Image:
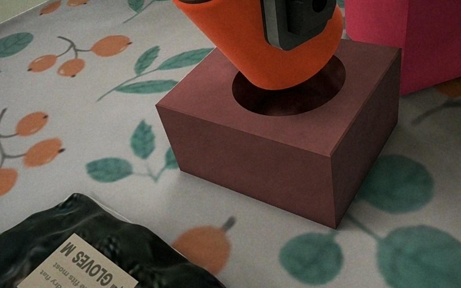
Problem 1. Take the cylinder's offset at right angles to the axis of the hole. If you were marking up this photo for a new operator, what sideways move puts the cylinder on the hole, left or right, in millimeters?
Left, 3.2 mm
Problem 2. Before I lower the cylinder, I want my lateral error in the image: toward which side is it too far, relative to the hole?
The right.
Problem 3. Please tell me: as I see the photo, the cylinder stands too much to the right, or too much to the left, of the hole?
Too much to the right
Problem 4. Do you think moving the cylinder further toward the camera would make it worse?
No
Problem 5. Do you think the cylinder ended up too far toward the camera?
No
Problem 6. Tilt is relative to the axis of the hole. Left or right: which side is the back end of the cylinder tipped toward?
Left
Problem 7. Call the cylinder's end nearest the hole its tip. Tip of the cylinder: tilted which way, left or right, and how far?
21° to the right
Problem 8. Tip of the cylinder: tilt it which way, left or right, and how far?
21° to the left
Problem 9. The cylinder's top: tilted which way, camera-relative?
Toward the camera.
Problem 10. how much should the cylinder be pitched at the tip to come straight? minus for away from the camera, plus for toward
+16°
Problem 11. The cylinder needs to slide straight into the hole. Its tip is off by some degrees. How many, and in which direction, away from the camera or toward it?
16 degrees, away from the camera.
